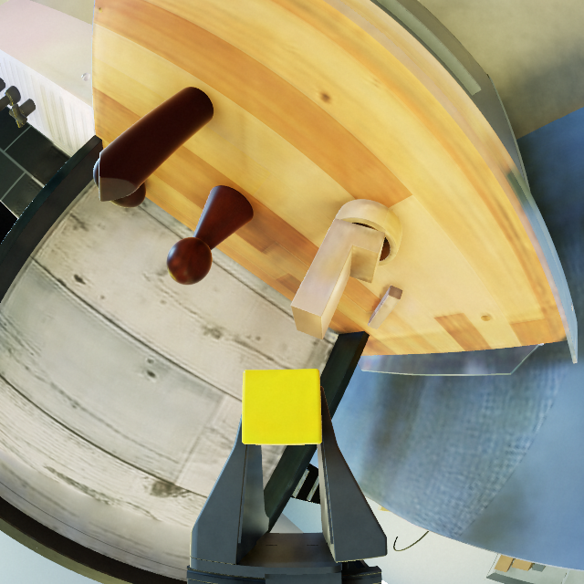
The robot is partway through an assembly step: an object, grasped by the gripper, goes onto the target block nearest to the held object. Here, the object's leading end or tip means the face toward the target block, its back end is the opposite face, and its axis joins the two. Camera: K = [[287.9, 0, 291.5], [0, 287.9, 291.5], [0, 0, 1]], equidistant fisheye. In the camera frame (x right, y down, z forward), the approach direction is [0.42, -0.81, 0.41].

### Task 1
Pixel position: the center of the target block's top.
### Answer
[308, 324]
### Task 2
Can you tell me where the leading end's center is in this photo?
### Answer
[285, 380]
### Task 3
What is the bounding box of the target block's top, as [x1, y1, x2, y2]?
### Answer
[289, 305, 323, 340]
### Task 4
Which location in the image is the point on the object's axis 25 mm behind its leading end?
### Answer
[286, 432]
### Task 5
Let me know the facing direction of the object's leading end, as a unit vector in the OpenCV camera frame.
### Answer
[-0.02, -0.90, 0.43]
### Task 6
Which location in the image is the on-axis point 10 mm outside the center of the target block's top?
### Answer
[299, 342]
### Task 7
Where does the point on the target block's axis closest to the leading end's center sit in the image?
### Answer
[282, 377]
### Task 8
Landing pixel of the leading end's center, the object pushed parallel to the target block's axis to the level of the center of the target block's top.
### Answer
[310, 328]
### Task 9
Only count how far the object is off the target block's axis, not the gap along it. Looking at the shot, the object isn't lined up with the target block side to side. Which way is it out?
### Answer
Right
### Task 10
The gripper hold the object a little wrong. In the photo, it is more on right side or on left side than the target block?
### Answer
Right side
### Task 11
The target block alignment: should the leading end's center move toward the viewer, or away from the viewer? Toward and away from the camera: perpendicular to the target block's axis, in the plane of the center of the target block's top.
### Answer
toward
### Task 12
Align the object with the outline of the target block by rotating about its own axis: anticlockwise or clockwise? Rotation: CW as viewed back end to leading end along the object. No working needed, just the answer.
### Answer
anticlockwise
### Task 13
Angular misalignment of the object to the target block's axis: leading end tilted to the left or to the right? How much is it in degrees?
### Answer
left, 26°
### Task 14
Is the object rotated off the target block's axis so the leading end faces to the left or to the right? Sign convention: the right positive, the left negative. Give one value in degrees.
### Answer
-26
